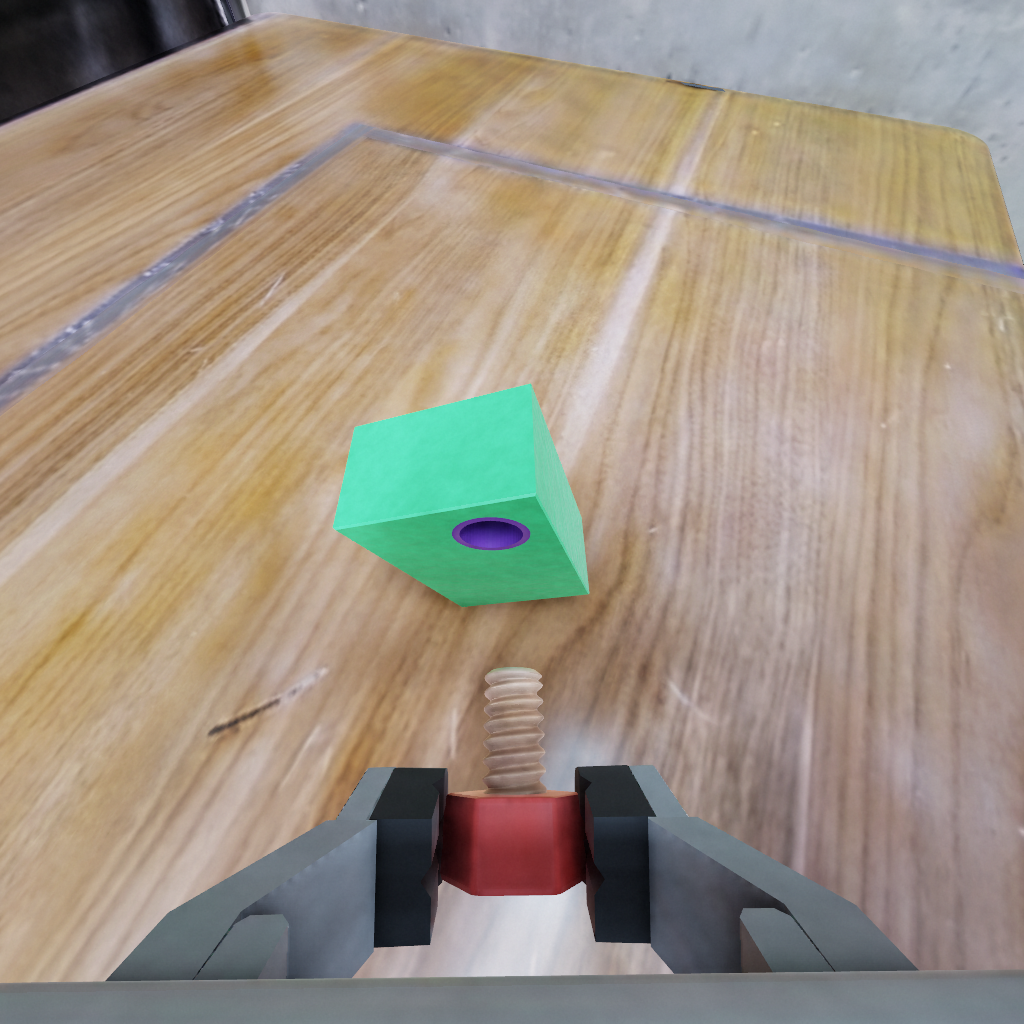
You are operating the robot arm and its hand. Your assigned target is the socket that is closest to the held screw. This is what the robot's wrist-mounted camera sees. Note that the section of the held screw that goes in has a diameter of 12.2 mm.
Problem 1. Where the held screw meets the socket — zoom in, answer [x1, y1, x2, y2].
[240, 460, 800, 1020]
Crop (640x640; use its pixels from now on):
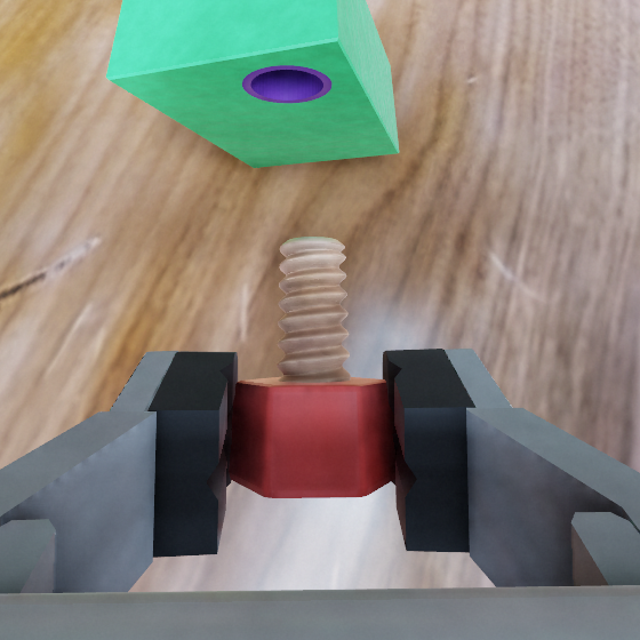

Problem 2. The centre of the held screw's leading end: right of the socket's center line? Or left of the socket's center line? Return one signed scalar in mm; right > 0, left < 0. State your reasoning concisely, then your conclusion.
Leading end at (312, 241), socket at (287, 85)
Gap along the axis ≈ 28.6 mm
Pushed straight in, it lands at (310, 101)
Its miss has a component of 23.6 px right
Scale that way ≈ 4.78 px/mm
Offset = 23.6 / 4.78 = 4.9 mm
Answer: 4.9

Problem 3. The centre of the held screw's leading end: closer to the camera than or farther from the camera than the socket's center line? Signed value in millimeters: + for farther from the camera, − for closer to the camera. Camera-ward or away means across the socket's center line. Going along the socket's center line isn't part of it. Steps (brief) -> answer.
Leading end at (312, 241), socket at (287, 85)
Gap along the axis ≈ 28.6 mm
Pushed straight in, it lands at (310, 101)
Its miss has a component of 15.2 px farther from the camera
Scale that way ≈ 1.94 px/mm
Offset = 15.2 / 1.94 = 7.8 mm
Answer: 7.8

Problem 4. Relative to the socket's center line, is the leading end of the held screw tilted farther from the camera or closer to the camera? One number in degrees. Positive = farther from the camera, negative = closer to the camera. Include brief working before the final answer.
If it were straight, the held screw would be seen about 83° from end-on
It's seen about 80° from end-on
Its back end leans 83 - 80 = 3° closer to the camera, so its leading end points farther from the camera
Answer: 3
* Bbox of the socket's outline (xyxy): [250, 69, 323, 100]
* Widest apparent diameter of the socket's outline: 73 px
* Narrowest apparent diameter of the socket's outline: 31 px
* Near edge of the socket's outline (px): (286, 69)
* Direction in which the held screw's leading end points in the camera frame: [0.00, -0.85, 0.53]
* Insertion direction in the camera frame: [-0.01, -0.88, 0.47]
